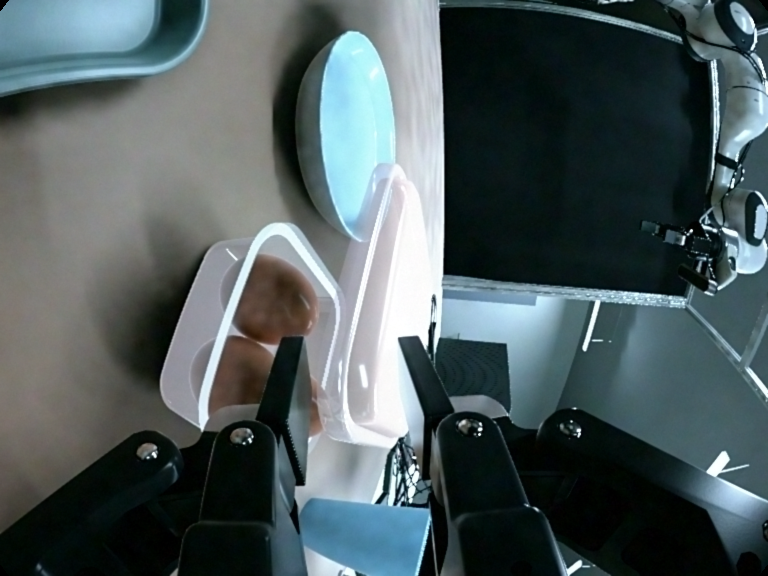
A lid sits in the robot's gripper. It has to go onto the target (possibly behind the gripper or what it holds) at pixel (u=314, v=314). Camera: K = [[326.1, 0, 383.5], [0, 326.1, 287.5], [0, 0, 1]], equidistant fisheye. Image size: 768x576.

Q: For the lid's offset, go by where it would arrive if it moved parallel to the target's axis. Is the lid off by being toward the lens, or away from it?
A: Away from the lens, 2.7 mm.
